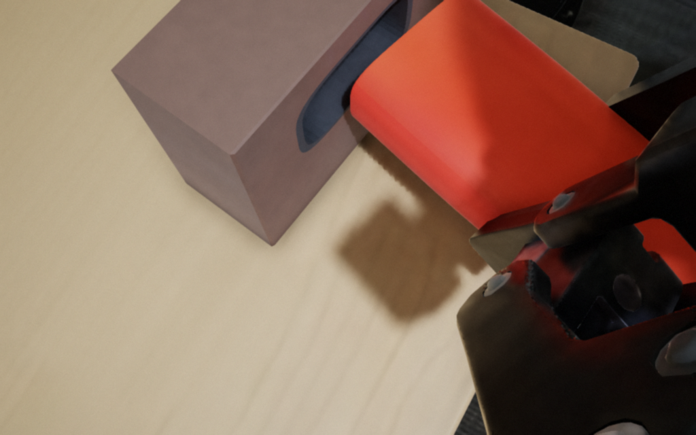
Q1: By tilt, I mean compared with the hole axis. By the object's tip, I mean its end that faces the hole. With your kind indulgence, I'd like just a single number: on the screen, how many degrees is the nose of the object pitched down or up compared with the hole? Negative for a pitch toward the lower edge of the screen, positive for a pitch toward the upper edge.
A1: +8.1°

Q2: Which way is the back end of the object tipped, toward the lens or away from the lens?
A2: Toward the lens

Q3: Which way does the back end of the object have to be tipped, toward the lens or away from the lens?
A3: Away from the lens

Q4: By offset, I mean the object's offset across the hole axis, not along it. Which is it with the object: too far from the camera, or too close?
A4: Too far from the camera, 2 mm.

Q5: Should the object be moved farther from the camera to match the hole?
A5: No

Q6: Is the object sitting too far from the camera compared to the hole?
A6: Yes

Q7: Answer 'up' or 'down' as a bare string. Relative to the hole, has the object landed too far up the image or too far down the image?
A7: up

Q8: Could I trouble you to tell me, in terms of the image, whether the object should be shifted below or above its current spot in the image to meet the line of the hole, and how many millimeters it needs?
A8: Below, 10 mm
